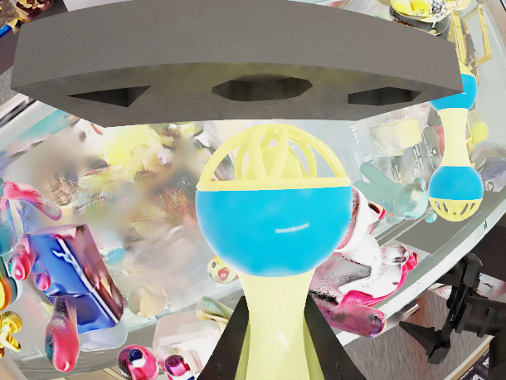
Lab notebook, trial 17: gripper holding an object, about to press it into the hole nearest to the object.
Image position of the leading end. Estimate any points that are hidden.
[271, 125]

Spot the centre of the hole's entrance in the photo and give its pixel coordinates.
[262, 89]

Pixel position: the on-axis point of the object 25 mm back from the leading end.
[273, 185]

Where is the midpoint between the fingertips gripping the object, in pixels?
[271, 299]

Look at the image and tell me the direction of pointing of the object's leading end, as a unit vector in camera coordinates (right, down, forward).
[-0.03, -1.00, 0.01]

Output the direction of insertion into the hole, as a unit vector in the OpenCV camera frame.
[-0.05, -1.00, -0.06]

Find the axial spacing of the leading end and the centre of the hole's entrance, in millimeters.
22.0

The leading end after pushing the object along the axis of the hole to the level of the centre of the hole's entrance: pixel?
[268, 75]

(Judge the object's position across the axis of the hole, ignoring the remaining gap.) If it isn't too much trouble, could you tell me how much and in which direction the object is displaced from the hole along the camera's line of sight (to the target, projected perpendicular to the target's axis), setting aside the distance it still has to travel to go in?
22.7 mm toward the camera

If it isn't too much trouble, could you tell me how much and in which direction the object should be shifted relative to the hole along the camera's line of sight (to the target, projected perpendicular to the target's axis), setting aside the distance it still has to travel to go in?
22.7 mm away from the camera

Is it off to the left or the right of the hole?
right

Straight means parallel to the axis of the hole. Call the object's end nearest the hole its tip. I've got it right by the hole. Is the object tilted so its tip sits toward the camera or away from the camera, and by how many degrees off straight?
Tip away from the camera, 4°

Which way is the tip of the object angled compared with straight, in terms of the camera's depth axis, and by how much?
Away from the camera, 4°
